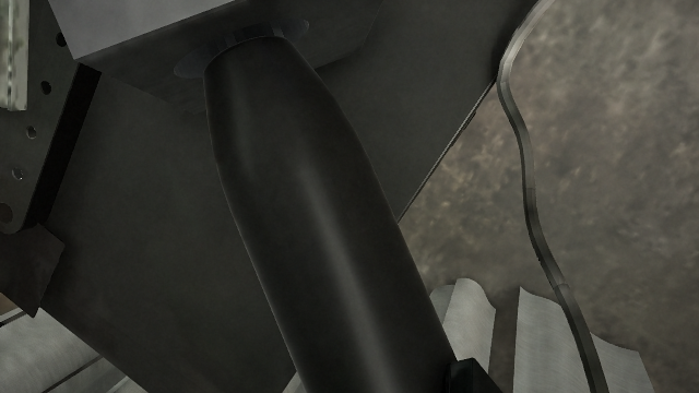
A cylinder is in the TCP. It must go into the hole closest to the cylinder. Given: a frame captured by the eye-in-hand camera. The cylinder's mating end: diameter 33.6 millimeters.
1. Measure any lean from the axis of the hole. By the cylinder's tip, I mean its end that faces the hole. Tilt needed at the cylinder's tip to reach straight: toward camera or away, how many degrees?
Toward, 7°

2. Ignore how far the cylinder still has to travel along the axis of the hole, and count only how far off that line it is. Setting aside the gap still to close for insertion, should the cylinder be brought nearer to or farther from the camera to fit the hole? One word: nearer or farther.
farther

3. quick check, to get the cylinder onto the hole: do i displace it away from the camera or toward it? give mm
away from the camera, 4.9 mm

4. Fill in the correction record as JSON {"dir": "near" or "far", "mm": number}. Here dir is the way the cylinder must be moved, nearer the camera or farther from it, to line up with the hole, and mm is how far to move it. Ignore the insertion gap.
{"dir": "far", "mm": 4.9}
